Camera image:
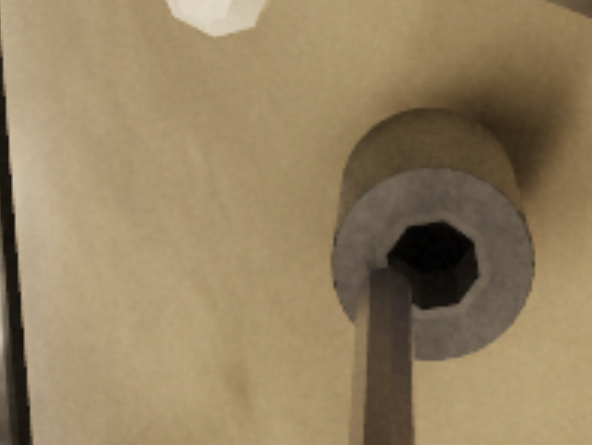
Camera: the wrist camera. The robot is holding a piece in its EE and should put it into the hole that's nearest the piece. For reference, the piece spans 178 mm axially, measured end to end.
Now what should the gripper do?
Shift the piece 6.4 mm right and 2.6 mm towards the camera. Then slide it straight in.
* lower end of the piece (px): (385, 291)
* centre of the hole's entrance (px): (433, 265)
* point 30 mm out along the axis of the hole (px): (437, 336)
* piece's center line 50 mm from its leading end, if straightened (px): (381, 429)
